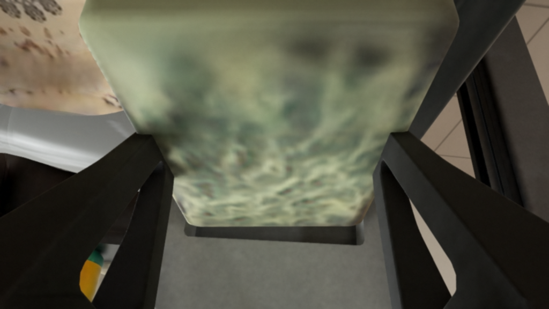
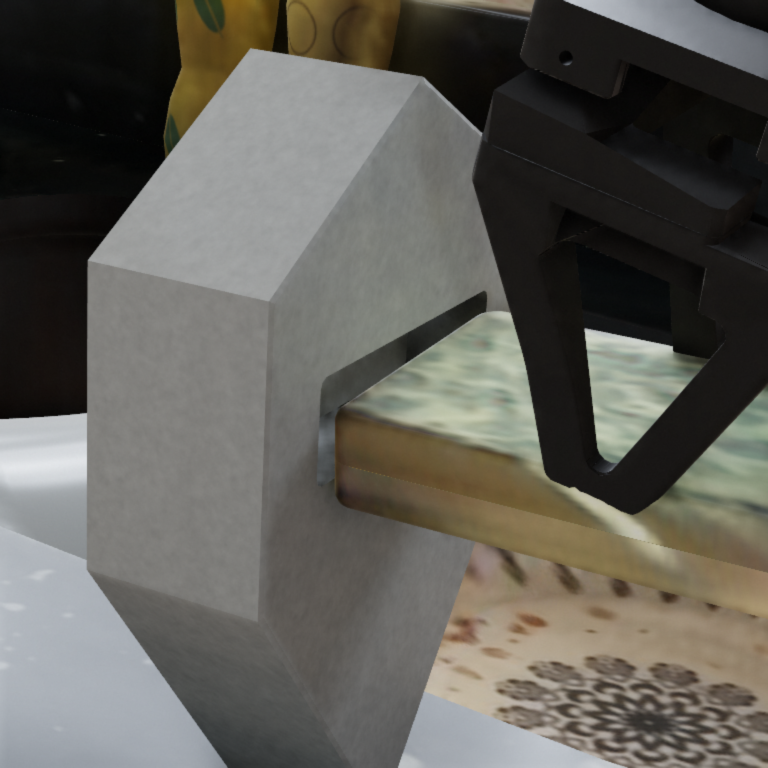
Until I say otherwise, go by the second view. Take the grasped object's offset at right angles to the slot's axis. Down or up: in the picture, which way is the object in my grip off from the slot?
down
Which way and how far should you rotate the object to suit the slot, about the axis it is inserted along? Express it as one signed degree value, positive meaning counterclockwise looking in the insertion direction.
-3°
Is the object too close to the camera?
No.
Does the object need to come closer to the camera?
Yes.
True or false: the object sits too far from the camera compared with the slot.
True
